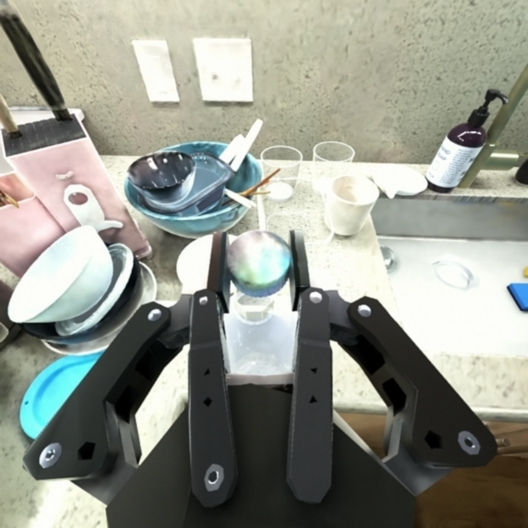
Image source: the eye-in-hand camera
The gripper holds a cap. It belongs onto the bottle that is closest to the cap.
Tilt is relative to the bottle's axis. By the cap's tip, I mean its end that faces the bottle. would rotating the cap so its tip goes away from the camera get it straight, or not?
no
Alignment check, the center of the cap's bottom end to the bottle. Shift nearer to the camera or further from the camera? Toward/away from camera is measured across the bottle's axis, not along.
Further
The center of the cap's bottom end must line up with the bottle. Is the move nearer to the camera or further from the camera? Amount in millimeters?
6.2 mm further
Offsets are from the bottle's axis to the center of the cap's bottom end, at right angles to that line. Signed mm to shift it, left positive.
4.0 mm
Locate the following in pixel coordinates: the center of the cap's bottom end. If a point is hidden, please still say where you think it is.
[259, 269]
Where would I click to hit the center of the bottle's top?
[253, 293]
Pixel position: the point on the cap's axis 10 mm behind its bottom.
[259, 260]
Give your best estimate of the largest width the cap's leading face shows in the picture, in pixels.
61
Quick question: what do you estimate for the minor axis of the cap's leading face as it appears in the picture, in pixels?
53
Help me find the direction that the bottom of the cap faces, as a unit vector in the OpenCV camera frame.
[-0.01, 0.50, 0.87]
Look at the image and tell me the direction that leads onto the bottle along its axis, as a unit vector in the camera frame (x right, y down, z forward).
[0.00, 0.62, 0.78]
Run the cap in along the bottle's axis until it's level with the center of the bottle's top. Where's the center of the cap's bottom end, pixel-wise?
[260, 301]
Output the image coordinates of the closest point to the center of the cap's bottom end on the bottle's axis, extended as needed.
[252, 261]
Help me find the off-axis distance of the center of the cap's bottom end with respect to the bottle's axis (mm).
7.4
